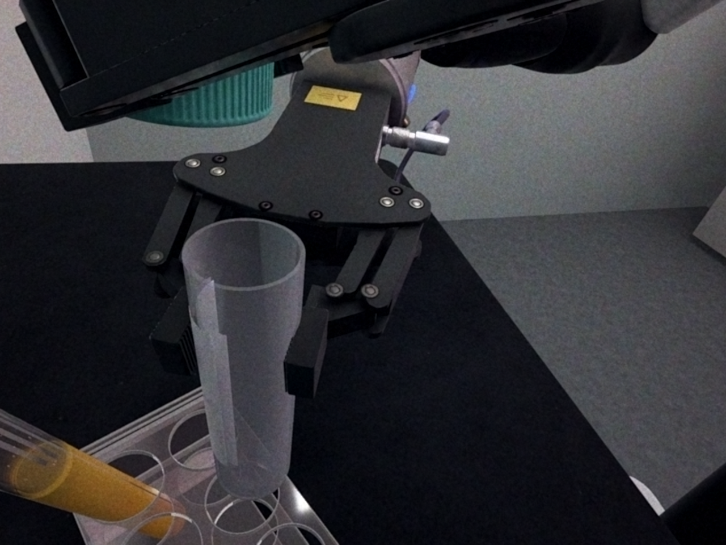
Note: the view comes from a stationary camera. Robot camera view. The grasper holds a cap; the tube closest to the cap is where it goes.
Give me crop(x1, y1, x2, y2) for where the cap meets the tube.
crop(0, 40, 370, 410)
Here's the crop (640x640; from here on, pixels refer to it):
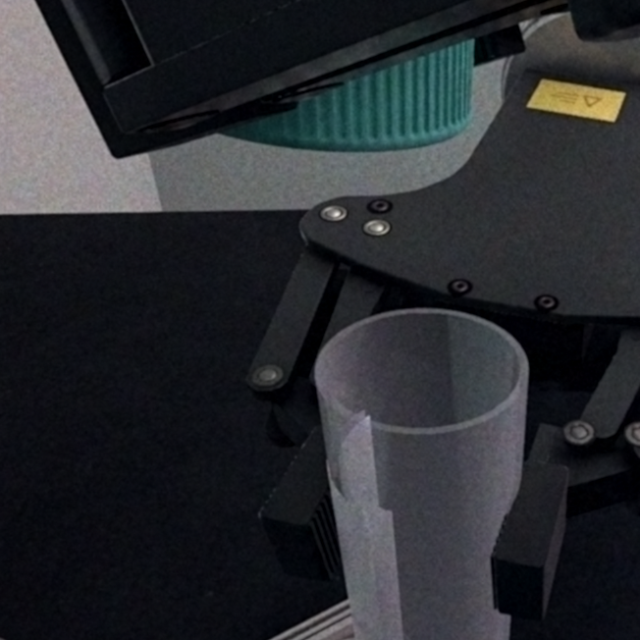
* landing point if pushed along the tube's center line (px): [347, 325]
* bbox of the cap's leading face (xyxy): [154, 61, 471, 153]
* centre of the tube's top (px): [424, 364]
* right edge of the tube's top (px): [528, 358]
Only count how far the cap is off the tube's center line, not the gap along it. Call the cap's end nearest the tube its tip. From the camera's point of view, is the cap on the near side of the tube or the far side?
The far side.
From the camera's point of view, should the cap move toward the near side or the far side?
Toward the near side.
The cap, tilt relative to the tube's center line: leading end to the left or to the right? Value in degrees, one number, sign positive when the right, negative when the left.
-3
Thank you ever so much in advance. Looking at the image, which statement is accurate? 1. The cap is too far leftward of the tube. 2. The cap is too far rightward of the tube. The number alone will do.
1
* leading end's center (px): [323, 101]
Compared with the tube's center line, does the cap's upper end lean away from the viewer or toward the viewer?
away
